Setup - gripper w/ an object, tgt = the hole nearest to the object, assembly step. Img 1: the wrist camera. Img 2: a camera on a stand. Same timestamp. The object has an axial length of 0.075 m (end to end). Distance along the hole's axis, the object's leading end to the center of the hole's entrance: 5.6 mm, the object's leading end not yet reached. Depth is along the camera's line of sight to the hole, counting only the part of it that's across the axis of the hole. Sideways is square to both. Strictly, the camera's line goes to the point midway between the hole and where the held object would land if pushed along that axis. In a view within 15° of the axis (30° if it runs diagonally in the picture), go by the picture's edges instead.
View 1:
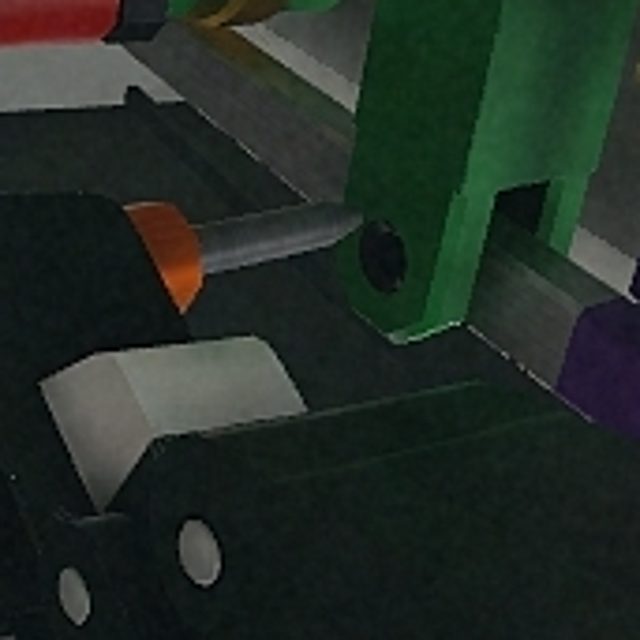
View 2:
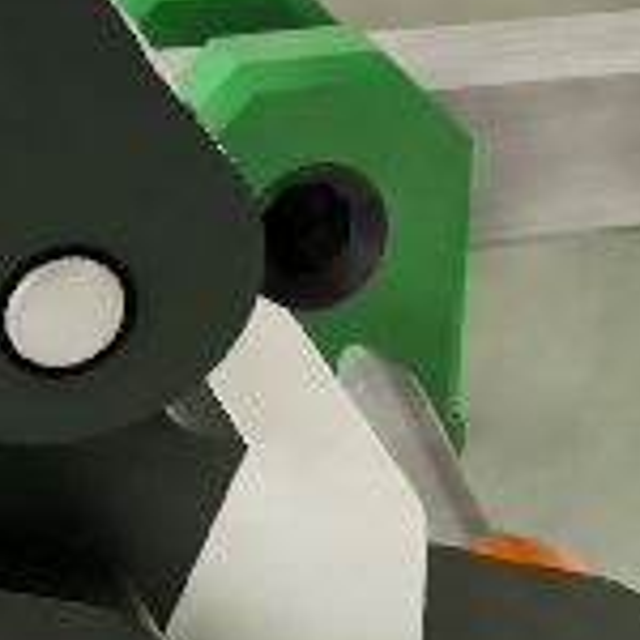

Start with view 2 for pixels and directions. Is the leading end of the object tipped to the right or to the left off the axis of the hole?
right

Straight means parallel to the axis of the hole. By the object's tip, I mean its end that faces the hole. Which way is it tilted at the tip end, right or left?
right

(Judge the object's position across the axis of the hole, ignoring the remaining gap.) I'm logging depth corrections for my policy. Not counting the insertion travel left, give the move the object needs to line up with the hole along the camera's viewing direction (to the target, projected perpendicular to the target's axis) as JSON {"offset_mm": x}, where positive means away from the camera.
{"offset_mm": -5.8}

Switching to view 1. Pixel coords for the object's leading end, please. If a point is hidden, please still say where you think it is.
(354, 216)

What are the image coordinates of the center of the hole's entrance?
(382, 256)

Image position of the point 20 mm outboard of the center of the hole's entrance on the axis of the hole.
(263, 280)

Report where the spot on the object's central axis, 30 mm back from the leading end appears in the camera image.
(185, 253)

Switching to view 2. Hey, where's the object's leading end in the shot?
(358, 363)

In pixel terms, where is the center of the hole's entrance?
(314, 238)

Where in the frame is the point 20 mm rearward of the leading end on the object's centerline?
(433, 517)

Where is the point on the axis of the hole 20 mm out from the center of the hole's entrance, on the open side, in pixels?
(435, 359)

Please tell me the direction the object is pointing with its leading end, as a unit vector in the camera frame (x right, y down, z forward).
[-0.26, -0.57, 0.78]

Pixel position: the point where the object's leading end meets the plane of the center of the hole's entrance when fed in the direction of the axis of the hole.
(326, 329)

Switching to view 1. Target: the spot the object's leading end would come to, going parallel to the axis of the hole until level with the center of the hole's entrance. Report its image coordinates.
(386, 210)
